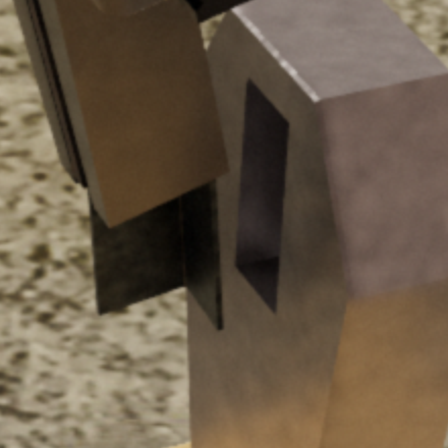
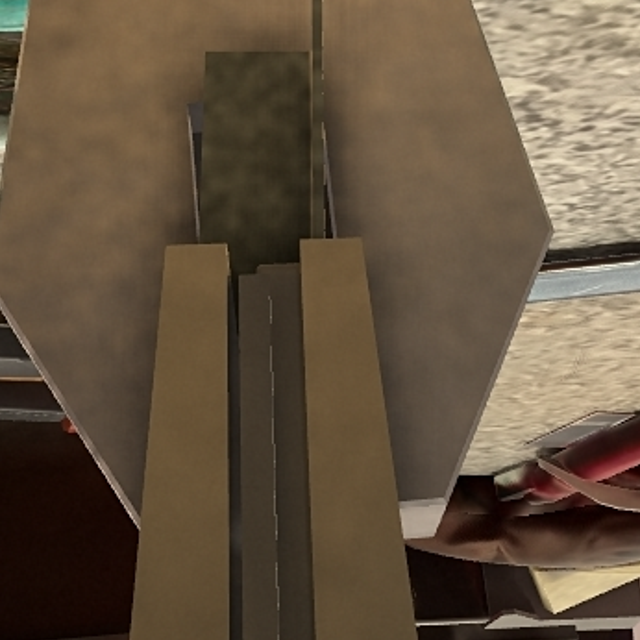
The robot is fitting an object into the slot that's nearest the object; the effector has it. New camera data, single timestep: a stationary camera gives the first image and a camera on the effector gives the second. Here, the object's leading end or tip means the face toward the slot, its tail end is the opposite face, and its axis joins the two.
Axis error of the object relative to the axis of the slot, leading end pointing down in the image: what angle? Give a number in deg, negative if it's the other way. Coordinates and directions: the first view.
-6
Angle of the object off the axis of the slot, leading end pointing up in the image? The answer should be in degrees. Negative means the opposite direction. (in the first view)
+6
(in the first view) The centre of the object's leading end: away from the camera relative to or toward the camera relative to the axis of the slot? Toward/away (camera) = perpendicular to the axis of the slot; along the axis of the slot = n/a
away
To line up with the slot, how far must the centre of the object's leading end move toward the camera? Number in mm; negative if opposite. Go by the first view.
+1.3
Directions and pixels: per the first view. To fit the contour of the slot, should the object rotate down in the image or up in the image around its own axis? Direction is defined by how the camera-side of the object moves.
up
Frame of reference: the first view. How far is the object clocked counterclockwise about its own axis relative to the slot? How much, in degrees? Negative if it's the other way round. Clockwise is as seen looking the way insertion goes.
-6
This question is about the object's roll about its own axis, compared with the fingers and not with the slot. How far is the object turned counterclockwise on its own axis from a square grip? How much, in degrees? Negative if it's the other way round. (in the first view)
-2
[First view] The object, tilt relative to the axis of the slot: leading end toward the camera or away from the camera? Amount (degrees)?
5° toward
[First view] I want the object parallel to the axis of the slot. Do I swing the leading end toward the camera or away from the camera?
away
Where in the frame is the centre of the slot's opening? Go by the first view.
(261, 196)
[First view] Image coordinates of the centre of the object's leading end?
(202, 225)
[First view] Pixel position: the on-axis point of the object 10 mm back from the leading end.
(122, 253)
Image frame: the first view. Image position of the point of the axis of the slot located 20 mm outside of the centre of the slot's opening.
(102, 230)
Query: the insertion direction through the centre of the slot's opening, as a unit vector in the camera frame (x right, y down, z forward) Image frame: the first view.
[0.88, -0.20, 0.42]
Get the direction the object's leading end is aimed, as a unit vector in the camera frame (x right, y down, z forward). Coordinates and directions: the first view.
[0.89, -0.32, 0.34]
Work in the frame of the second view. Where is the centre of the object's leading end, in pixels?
(262, 197)
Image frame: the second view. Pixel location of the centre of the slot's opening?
(268, 254)
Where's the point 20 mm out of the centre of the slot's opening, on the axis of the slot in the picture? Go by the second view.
(262, 173)
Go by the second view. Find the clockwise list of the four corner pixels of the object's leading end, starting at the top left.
(205, 56), (322, 55), (325, 356), (195, 355)
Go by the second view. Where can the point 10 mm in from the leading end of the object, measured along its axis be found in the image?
(257, 136)
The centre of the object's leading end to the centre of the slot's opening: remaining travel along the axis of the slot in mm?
7.5 mm
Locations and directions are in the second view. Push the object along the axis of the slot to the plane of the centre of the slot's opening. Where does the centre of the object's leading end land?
(264, 227)
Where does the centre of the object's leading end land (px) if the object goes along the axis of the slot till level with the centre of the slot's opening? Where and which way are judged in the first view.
(260, 213)
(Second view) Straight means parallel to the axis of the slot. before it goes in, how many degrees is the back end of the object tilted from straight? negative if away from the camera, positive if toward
-8°
